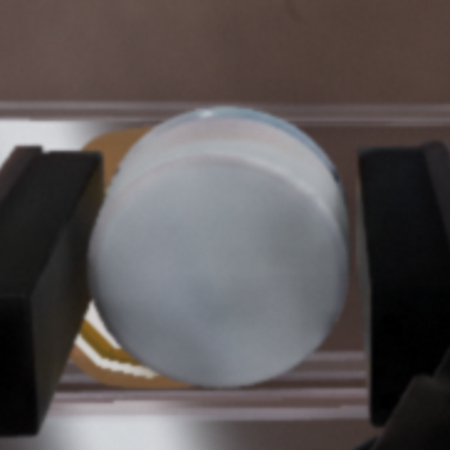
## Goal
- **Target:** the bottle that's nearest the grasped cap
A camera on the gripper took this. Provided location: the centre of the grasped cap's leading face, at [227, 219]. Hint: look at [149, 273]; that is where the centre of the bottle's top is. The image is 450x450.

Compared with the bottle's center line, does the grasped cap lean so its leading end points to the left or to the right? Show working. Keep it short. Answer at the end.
Leading end at [227, 219]
10 mm back along its center line: [222, 251]
If it were straight, that would be at [225, 221]
The difference has a component of 2.7 px to the left
At about 6.65 px/mm, that's 2.7 / 6.65 = 0.4 mm
Its back end leans asin(0.4 / 10) = 2° that way, so its leading end points to the right
Answer: Right
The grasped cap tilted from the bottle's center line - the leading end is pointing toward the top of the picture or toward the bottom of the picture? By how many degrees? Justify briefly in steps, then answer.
Leading end at [227, 219]
10 mm back along its center line: [222, 251]
If it were straight, that would be at [225, 221]
The difference has a component of 30.5 px toward the bottom of the picture
At about 6.87 px/mm, that's 30.5 / 6.87 = 4.4 mm
Its back end leans asin(4.4 / 10) = 26° that way, so its leading end points toward the top of the picture
Answer: 26 deg up
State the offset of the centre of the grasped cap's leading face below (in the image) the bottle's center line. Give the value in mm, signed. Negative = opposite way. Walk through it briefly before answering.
Leading end at [227, 219], bottle at [149, 273]
Gap along the axis ≈ 13.3 mm
Pushed straight on, it lands at [230, 217]
Its miss has a component of 55.9 px toward the top of the picture
Scale that way ≈ 6.03 px/mm
Offset = 55.9 / 6.03 = 9.3 mm
Answer: -9.3
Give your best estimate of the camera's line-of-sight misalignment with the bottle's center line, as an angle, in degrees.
7
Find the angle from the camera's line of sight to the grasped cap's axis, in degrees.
28
